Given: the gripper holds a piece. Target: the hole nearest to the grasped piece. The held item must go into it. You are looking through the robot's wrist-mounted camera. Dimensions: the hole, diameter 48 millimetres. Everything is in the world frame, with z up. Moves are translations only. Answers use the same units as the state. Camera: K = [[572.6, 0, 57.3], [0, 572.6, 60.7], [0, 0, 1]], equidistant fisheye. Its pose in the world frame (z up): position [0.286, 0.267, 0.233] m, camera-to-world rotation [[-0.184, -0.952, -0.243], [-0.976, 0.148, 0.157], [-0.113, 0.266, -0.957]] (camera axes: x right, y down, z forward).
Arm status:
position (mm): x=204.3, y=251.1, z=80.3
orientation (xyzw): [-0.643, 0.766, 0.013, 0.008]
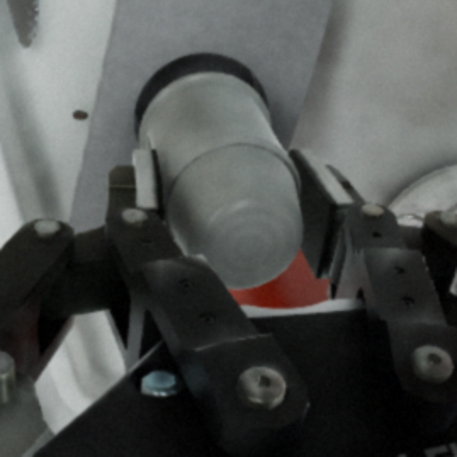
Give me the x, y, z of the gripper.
x=204.3, y=251.1, z=80.3

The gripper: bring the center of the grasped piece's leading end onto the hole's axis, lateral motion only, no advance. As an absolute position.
x=208.8, y=251.3, z=80.3
